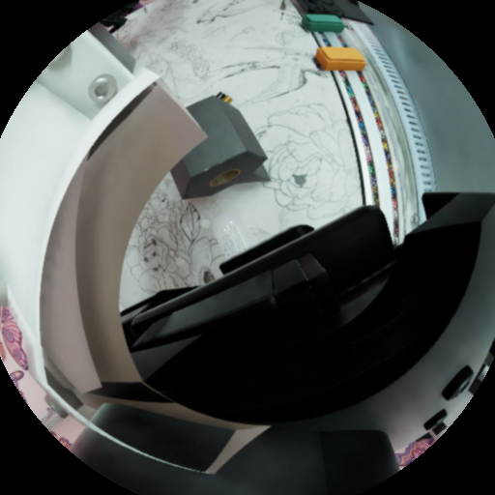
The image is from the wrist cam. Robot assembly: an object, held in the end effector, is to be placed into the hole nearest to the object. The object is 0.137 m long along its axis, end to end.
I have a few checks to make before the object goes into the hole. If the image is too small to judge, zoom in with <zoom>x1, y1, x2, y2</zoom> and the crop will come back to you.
<zoom>130, 140, 270, 280</zoom>
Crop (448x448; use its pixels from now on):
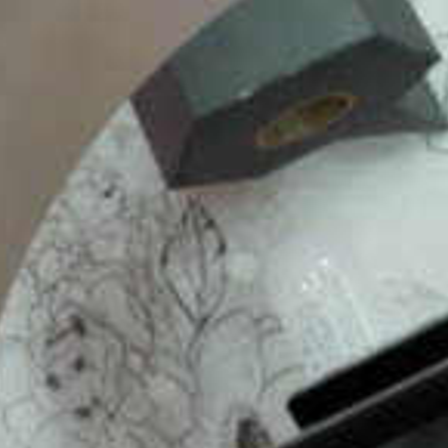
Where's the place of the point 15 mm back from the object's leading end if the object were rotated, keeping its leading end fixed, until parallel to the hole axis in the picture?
(330, 312)
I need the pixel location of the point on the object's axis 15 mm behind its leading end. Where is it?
(331, 311)
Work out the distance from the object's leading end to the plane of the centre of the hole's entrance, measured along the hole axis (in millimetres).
21.5
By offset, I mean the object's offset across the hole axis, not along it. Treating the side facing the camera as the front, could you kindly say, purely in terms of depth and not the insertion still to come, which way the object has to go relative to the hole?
Toward the back
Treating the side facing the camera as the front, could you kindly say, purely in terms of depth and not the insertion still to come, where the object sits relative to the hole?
In front of it
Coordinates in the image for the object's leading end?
(294, 238)
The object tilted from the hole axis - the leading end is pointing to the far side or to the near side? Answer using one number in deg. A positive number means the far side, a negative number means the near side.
4
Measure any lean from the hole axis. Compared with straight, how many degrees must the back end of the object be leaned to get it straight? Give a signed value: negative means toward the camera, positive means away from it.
+4°
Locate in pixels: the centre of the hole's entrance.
(304, 121)
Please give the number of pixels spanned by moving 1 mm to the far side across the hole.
1.5
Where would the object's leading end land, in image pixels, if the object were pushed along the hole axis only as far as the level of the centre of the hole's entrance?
(246, 138)
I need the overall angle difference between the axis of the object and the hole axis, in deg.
5
